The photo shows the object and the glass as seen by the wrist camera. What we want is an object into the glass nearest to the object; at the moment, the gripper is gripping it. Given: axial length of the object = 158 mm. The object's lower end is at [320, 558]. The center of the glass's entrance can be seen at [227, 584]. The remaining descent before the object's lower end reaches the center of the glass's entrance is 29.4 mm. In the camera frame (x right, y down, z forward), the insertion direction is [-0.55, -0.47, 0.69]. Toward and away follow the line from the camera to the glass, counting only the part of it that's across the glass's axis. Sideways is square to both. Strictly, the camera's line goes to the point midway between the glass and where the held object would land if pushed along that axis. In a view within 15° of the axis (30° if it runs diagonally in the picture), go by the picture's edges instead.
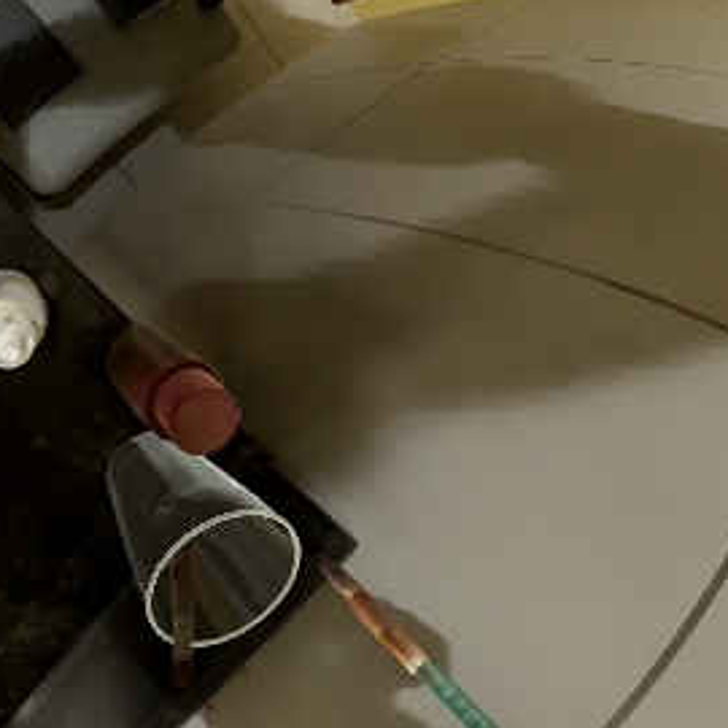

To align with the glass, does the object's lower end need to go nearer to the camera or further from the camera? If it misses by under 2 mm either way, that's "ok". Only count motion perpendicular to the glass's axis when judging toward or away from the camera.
Further
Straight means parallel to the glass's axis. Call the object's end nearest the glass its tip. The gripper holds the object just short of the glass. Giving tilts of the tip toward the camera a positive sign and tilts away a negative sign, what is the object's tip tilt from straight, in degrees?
+6°
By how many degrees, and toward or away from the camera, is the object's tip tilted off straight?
6 degrees, toward the camera.
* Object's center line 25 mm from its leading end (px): [368, 607]
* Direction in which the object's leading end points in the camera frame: [-0.58, -0.53, 0.62]
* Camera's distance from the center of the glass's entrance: 20.7 cm
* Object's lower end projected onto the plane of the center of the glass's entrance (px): [276, 512]
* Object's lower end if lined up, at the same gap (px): [265, 635]
